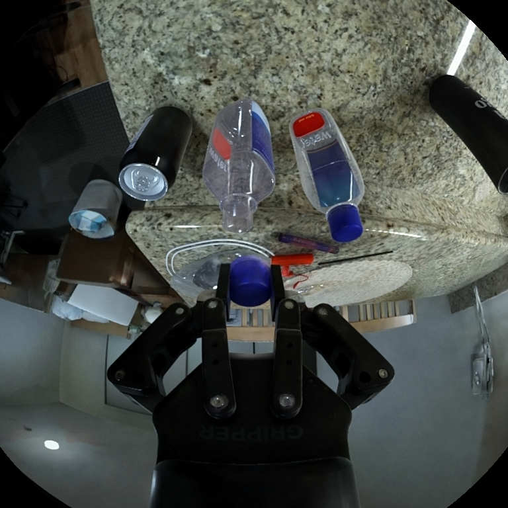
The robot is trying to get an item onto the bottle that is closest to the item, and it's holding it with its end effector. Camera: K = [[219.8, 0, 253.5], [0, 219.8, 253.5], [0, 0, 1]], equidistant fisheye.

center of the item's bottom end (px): [249, 270]
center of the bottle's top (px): [237, 224]
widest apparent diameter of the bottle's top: 31 px
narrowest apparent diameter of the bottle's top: 17 px
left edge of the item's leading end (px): [228, 270]
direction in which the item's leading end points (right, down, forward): [-0.02, -0.67, 0.74]
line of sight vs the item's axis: 47°
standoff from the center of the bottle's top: 39.2 mm
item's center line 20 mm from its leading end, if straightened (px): [249, 297]
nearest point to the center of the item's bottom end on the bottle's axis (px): [236, 269]
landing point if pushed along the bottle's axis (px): [249, 225]
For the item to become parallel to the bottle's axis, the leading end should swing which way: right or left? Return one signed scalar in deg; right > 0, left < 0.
-1
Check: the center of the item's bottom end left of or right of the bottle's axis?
right
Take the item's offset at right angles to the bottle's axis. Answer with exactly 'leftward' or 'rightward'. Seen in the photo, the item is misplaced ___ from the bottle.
rightward
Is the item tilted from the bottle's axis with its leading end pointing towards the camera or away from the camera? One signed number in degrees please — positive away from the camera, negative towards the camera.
21
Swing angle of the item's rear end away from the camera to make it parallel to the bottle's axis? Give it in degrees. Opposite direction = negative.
21
